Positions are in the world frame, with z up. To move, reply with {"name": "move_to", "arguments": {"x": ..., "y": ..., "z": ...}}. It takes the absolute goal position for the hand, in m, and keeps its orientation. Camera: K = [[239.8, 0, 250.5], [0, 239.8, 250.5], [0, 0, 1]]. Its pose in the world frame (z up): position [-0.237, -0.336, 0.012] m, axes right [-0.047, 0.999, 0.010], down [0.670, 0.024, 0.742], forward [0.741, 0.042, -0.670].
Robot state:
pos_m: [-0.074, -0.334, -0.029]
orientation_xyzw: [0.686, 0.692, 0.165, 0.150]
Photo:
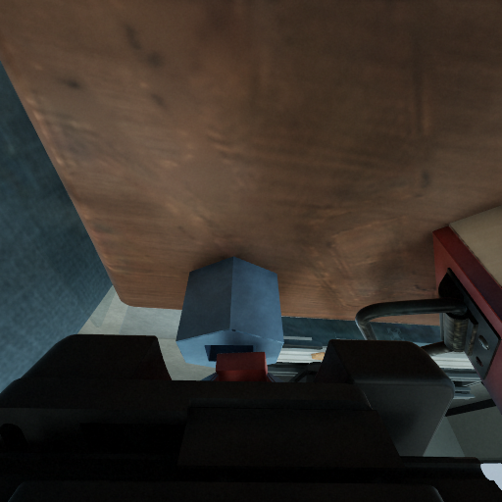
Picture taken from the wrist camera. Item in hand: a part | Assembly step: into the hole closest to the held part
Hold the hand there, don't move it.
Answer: {"name": "move_to", "arguments": {"x": -0.074, "y": -0.334, "z": -0.029}}

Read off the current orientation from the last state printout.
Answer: [0.686, 0.692, 0.165, 0.150]
